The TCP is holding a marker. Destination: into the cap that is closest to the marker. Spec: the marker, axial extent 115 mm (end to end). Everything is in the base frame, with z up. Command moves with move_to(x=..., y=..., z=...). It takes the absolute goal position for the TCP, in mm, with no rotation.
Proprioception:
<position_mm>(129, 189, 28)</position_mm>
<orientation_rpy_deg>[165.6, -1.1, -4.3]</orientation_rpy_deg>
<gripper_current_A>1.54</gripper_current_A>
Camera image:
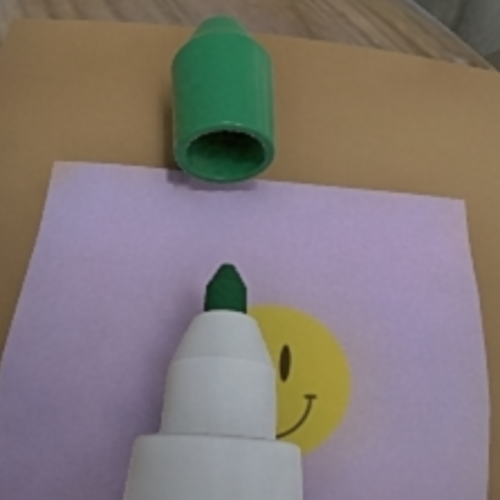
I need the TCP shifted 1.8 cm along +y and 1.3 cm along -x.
move_to(x=116, y=207, z=28)

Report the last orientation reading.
[165.6, -1.1, -4.3]
